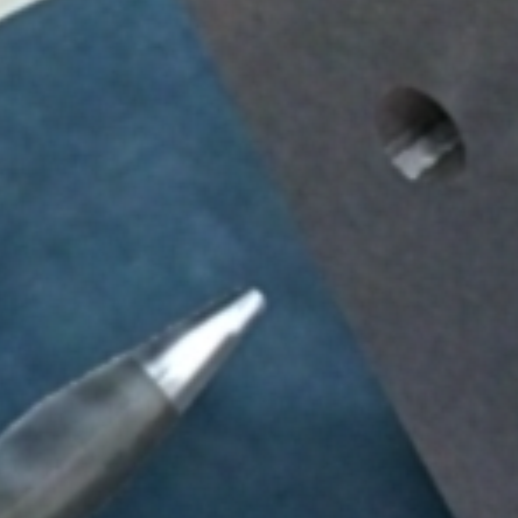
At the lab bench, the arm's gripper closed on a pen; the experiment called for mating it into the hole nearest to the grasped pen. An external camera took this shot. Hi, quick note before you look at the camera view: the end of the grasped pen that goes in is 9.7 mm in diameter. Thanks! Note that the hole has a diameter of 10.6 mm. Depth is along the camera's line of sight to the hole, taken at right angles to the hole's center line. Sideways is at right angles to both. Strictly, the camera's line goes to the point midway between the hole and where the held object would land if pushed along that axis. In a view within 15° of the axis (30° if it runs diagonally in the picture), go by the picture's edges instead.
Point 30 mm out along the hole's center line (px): (173, 329)
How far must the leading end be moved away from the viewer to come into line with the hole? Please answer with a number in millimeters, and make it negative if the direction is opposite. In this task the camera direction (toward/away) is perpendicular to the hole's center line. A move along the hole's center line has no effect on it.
-8.7
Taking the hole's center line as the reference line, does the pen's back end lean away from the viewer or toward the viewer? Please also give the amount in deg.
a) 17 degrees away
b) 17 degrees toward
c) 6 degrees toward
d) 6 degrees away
d
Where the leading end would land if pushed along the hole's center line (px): (388, 188)
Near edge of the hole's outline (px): (448, 113)
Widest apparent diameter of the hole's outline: 116 px
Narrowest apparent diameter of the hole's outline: 73 px
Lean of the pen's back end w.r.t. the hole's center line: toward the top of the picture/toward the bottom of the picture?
Down
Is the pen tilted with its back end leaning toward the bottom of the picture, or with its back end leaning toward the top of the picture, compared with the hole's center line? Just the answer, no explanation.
Down
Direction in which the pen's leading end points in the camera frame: [0.65, -0.54, 0.54]
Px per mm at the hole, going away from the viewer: 6.9
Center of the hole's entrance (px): (418, 137)
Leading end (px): (254, 296)
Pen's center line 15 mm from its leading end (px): (128, 405)
